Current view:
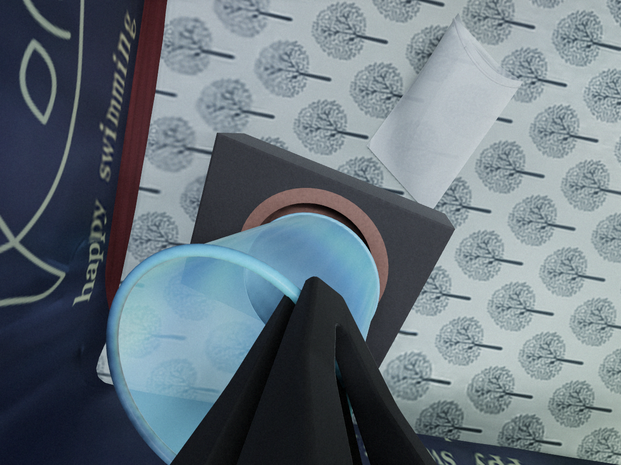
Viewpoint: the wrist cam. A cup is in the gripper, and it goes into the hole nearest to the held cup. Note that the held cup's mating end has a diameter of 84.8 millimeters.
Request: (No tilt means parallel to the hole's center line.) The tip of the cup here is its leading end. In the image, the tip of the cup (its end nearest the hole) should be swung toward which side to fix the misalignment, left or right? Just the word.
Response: left
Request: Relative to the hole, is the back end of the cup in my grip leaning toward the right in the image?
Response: No
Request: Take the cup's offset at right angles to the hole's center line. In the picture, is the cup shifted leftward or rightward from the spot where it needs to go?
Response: It's shifted rightward.
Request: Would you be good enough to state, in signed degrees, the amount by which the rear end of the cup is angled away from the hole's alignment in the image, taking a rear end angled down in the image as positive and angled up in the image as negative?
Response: -5°
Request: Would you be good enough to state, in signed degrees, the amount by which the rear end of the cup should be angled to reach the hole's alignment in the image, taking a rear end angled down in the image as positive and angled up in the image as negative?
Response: +5°
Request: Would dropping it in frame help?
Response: Yes
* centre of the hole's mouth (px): (308, 265)
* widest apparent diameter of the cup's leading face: 142 px
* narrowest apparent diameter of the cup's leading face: 127 px
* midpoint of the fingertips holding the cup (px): (315, 291)
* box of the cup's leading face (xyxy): [245, 212, 379, 347]
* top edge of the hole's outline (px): (308, 203)
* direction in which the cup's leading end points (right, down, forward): [0.31, -0.19, 0.93]
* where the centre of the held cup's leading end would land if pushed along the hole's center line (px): (318, 264)
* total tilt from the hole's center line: 6°
